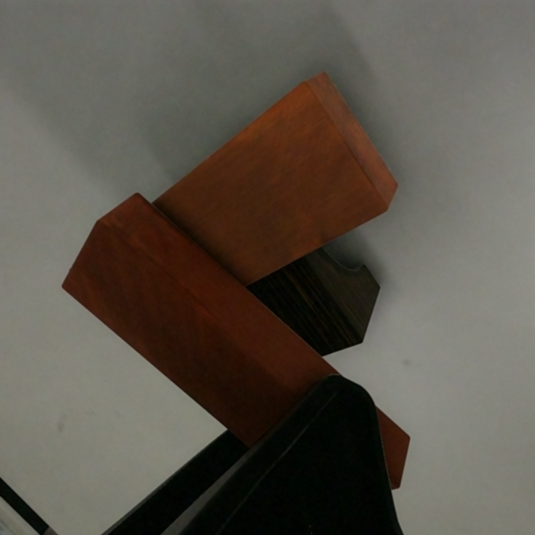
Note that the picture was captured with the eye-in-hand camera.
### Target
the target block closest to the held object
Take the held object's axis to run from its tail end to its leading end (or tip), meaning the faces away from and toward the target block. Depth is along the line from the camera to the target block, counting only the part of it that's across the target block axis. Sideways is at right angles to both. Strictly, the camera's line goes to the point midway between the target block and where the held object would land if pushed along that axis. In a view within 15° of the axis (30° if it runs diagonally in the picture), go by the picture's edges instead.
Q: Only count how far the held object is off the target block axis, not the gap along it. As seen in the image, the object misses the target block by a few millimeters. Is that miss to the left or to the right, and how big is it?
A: To the left, 5 mm
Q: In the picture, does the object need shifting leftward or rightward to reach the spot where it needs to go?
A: It needs shifting rightward.
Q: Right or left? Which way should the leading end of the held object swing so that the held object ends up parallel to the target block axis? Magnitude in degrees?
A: 0 degrees
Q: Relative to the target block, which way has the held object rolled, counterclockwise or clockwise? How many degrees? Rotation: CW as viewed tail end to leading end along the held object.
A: Counterclockwise, 13 degrees
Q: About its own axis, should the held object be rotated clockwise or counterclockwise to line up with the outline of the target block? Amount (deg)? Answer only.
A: Clockwise, 13 degrees
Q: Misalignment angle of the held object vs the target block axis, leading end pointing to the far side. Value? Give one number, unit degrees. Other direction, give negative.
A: -6
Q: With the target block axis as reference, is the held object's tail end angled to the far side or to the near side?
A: Far side
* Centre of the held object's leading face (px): (248, 342)
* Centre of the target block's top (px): (287, 314)
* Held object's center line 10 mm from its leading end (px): (231, 369)
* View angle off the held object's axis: 51 degrees
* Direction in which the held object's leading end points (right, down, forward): [0.40, -0.55, 0.73]
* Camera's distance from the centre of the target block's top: 13.3 cm
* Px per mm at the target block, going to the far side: 2.7
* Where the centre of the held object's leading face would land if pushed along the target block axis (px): (270, 308)
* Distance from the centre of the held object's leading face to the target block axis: 5 mm
